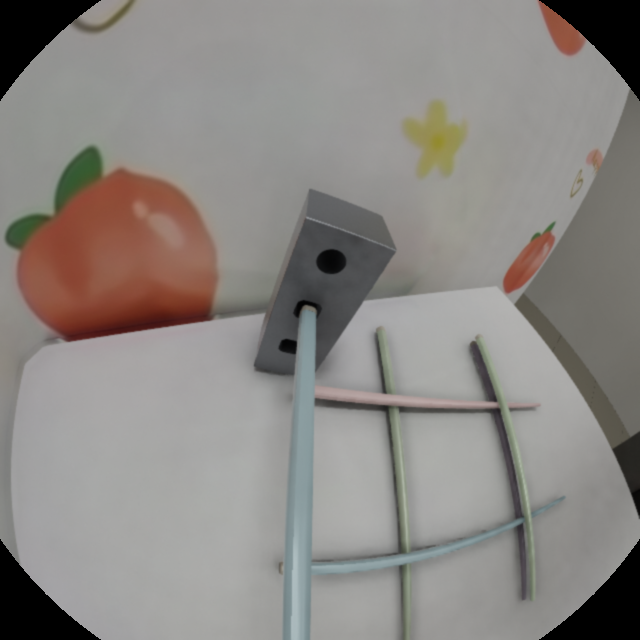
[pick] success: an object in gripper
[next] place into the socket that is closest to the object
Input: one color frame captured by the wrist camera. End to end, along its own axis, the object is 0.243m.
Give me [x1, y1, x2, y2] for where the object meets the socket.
[260, 280, 370, 390]
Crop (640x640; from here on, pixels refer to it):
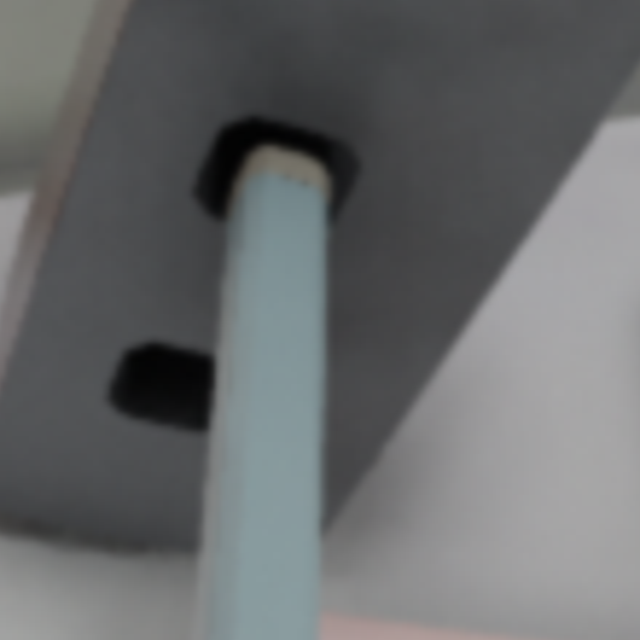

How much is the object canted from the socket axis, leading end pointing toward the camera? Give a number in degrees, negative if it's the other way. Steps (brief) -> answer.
Leading end at [280, 179]
30 mm back along its center line: [265, 442]
If it were straight, that would be at [262, 492]
The difference has a component of 44.7 px toward the camera
At about 8.59 px/mm, that's 44.7 / 8.59 = 5.2 mm
Its rear end leans asin(5.2 / 30) = 10° that way, so its leading end points away from the camera
=> -10

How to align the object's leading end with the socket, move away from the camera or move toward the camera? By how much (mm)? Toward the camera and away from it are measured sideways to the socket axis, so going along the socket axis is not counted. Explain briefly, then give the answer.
Leading end at [280, 179], socket at [276, 180]
Gap along the axis ≈ 4.8 mm
Pushed straight in, it lands at [282, 138]
Its miss has a component of 41.6 px toward the camera
Scale that way ≈ 8.66 px/mm
Offset = 41.6 / 8.66 = 4.8 mm
=> away, 4.8 mm

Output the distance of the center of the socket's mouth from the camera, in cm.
13.1 cm

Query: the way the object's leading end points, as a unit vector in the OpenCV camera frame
[0.00, -0.60, 0.80]

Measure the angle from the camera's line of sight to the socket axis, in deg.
45°

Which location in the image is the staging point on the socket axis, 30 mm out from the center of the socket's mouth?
[259, 474]

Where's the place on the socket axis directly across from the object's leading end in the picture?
[273, 220]
